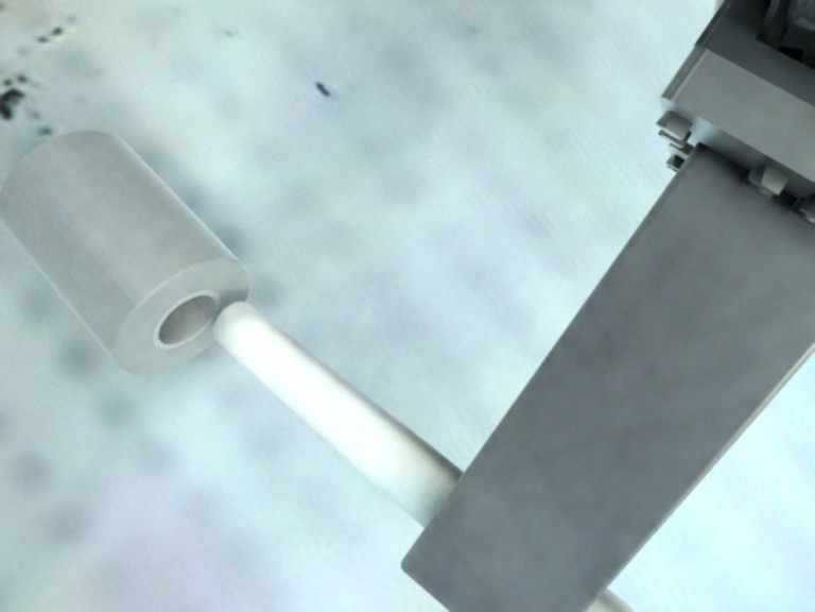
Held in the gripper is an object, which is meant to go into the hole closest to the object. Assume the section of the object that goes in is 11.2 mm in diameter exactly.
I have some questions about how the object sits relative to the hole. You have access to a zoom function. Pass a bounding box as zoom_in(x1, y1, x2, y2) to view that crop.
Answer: zoom_in(110, 190, 370, 450)
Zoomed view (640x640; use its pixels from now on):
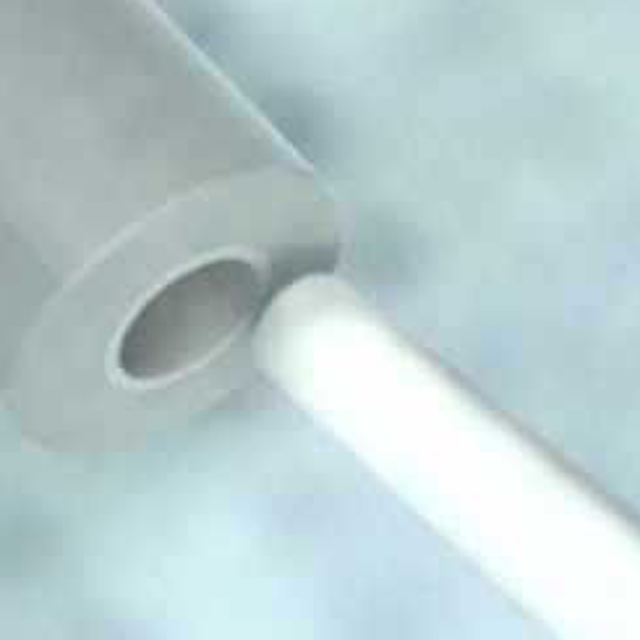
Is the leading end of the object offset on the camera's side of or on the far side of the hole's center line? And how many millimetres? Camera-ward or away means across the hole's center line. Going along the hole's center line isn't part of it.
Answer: far side, 2.6 mm
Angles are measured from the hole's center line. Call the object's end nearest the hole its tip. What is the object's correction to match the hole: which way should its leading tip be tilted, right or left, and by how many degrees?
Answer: Right, 7 degrees
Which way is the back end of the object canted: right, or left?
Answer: It's canted right.
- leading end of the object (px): (288, 313)
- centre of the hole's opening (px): (190, 319)
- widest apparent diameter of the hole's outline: 167 px
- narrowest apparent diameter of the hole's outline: 79 px
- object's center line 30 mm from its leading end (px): (551, 531)
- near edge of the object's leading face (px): (270, 292)
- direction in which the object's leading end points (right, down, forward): [-0.77, -0.58, 0.27]
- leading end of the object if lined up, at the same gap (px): (219, 352)
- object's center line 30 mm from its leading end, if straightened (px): (518, 565)
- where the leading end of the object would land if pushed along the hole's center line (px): (258, 281)
